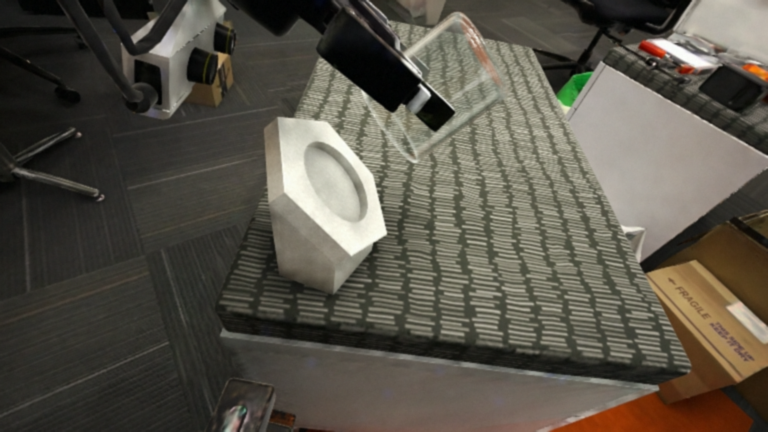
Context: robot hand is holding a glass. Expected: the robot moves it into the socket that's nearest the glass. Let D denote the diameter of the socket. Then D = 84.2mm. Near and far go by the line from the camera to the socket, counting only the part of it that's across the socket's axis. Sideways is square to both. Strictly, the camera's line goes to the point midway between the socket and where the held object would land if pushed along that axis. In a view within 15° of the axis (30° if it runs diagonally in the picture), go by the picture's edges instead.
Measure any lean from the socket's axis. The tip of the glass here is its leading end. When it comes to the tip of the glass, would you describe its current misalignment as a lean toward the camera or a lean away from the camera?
Toward

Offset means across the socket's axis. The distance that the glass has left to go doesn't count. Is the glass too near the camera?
No

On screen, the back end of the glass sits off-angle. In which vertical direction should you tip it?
Down

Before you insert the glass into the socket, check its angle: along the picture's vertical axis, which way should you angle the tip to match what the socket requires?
Up

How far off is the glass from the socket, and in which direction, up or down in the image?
16 mm up

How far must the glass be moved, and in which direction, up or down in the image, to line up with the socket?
16 mm down
